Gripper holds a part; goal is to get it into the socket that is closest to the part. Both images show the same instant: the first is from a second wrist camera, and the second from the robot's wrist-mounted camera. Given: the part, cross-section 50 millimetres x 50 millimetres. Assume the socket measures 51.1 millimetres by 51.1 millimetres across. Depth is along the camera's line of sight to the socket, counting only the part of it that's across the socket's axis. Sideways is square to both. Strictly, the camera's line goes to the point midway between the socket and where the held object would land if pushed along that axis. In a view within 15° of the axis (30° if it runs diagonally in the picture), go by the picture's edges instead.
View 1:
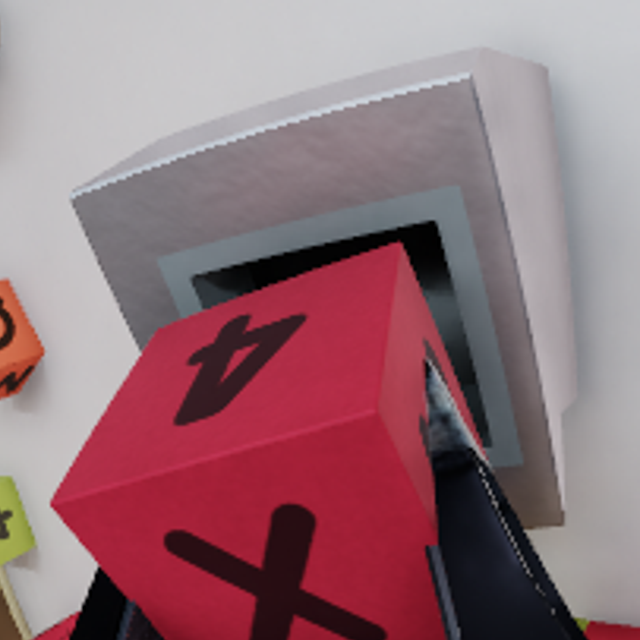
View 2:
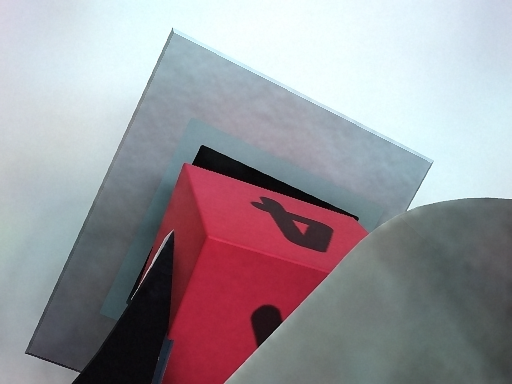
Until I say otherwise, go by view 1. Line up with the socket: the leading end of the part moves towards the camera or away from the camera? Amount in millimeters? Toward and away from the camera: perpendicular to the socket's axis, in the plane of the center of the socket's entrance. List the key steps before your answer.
View 1: leading end at [326, 394], socket at [344, 362]
View 2: leading end at [239, 273], socket at [243, 260]
Let g be the gap along the axis, d the offset away from view 1's camera, and s the offset to the right in view 1
s ≈ -0.9 mm
In view 1 it looks 7.0 mm out along the axis: 0.55 g + 0.83 d = 7.0
In view 2 it looks -2.3 mm across the axis (right is positive): -0.99 d + 0.16 s = -2.3
Solving: g = 9.4 mm, d = 2.2 mm
=> Towards, 2.2 mm

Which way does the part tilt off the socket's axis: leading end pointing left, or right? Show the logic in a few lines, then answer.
Leading end at [326, 394]
50 mm back along its center line: [278, 592]
If it were straight, that would be at [247, 586]
The difference has a component of 31.2 px right
At about 7.03 px/mm, that's 31.2 / 7.03 = 4.4 mm
Its rear end leans asin(4.4 / 50) = 5° that way, so its leading end points left
=> Left

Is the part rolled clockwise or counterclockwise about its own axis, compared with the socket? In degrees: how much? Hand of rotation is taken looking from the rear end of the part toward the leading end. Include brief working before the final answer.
Across its leading end, its midline runs from [217, 426] to [449, 358]
Matched to the socket, that would run from [212, 417] to [452, 369]
So it's rolled about 5° counterclockwise
=> Counterclockwise, 5 degrees

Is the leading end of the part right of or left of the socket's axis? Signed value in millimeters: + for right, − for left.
-0.9

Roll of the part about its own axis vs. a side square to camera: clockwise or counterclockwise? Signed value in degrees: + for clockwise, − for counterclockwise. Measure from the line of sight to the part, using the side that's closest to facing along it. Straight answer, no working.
-36

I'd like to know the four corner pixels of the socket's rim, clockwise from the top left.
[189, 276], [436, 219], [493, 446], [275, 473]

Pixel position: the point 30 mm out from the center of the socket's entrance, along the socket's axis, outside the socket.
[307, 452]

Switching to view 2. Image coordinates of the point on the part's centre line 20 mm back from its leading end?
[253, 308]

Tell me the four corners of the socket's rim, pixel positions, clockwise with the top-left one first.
[201, 144], [359, 217], [281, 363], [125, 303]

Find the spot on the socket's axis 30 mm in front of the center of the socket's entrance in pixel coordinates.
[258, 303]

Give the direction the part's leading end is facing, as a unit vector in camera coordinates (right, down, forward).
[-0.20, -0.30, 0.93]

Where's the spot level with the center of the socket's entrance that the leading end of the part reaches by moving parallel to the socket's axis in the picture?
[235, 261]

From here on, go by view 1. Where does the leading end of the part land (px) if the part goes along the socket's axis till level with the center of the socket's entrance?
[337, 369]
